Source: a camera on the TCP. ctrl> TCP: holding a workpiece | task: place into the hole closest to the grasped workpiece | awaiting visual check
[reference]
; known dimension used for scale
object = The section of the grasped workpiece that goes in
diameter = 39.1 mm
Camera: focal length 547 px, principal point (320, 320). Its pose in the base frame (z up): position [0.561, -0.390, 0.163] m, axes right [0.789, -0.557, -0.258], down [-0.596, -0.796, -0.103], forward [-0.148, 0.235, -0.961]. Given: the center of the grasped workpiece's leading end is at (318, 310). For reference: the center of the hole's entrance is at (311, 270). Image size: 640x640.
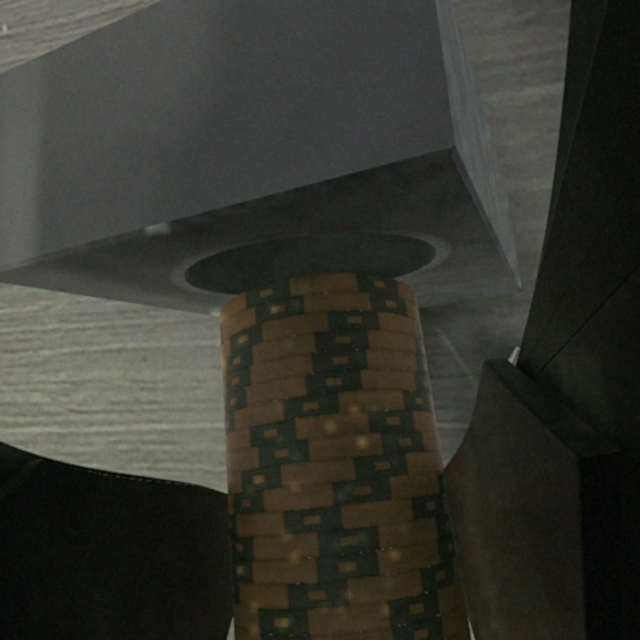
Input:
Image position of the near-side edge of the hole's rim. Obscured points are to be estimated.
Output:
(307, 235)
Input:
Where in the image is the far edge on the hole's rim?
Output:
(313, 293)
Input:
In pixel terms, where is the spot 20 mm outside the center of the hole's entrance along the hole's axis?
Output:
(322, 386)
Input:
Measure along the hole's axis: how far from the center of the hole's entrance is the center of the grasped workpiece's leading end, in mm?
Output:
4.7 mm
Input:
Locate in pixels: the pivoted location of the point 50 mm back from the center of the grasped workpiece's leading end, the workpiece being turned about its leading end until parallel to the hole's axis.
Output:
(344, 571)
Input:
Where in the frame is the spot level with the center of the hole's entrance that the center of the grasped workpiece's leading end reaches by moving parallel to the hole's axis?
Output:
(315, 287)
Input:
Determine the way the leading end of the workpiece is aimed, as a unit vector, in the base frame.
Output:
[0.45, 0.88, -0.16]
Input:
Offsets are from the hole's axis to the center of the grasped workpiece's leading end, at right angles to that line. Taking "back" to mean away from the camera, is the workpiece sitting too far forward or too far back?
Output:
too far back
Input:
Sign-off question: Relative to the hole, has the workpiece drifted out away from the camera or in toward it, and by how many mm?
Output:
Out away from the camera, 15.8 mm
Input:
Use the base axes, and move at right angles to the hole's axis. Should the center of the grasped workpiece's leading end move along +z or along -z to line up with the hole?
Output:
+z
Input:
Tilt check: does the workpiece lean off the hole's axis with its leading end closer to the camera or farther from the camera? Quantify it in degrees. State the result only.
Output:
Farther, 10 degrees
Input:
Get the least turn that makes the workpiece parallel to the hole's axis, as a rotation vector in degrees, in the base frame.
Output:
[8, -5, -2]
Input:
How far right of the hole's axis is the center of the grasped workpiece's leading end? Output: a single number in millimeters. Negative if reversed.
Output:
+0.6
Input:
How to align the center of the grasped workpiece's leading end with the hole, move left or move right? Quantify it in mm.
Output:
Left, 0.6 mm
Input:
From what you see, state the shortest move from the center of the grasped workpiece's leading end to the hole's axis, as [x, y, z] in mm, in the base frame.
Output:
[3.0, -1.7, 15.5]
